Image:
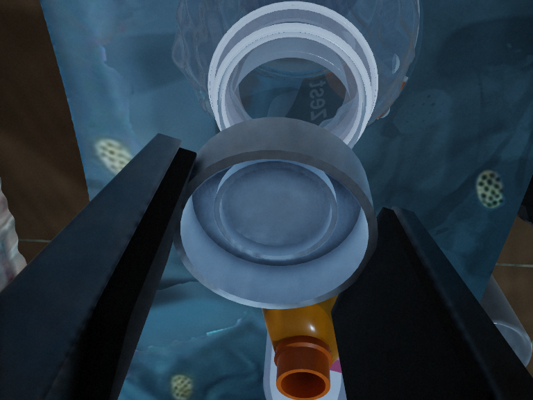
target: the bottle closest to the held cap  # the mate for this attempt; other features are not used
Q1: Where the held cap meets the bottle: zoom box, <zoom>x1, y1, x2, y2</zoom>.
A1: <zoom>160, 0, 470, 310</zoom>
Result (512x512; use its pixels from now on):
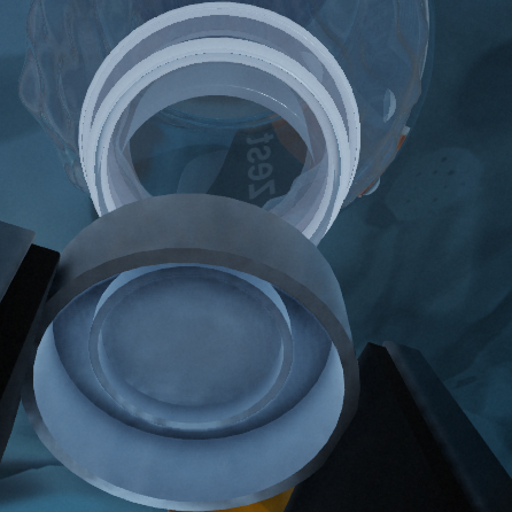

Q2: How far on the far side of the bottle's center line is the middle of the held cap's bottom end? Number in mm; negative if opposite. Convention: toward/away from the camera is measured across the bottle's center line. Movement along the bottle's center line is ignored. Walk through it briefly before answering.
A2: Leading end at [192, 327], bottle at [214, 197]
Gap along the axis ≈ 17.4 mm
Pushed straight on, it lands at [198, 252]
Its miss has a component of 56.5 px to the far side
Scale that way ≈ 6.94 px/mm
Offset = 56.5 / 6.94 = 8.1 mm
Answer: +8.1

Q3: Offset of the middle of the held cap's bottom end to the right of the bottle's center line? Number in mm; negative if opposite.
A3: -1.6

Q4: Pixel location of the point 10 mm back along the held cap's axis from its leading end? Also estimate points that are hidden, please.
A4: [187, 383]

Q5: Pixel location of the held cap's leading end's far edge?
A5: [184, 436]

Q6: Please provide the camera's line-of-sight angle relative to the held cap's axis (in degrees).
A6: 35 deg

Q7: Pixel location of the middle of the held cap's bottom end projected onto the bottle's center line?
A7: [210, 266]
